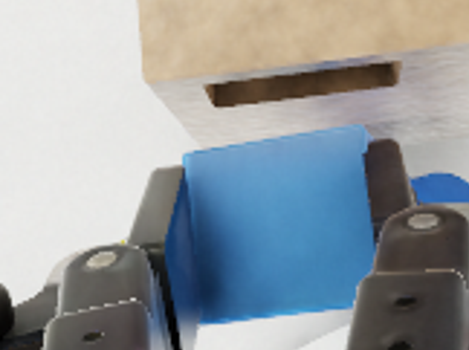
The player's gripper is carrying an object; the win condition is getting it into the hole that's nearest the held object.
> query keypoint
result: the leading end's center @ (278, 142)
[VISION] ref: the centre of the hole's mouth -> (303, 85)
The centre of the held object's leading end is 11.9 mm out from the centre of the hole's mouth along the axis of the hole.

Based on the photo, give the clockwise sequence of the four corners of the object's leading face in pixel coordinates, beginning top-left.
(177, 150), (362, 121), (375, 135), (204, 161)
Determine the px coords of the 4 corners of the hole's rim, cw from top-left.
(199, 85), (402, 59), (399, 86), (215, 108)
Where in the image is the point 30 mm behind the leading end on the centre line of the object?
(300, 314)
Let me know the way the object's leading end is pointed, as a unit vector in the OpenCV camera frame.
[-0.11, -0.95, 0.29]
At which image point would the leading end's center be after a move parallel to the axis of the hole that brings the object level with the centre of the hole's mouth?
(271, 78)
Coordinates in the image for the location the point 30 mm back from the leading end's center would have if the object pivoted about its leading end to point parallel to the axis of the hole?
(298, 315)
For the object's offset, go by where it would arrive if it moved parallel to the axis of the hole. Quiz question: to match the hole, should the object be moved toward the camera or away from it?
Away from it
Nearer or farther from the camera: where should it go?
farther
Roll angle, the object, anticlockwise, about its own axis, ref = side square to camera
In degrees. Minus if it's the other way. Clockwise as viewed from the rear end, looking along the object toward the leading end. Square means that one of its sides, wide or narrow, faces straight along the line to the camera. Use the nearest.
12
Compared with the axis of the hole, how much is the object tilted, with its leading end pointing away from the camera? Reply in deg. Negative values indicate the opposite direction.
-1
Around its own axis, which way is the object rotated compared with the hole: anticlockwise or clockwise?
Anticlockwise
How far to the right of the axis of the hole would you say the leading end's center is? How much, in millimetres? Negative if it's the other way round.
-5.8
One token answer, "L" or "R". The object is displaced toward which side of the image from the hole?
L
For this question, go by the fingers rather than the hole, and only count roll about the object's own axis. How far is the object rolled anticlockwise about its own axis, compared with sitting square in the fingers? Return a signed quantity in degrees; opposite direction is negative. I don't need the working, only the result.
8
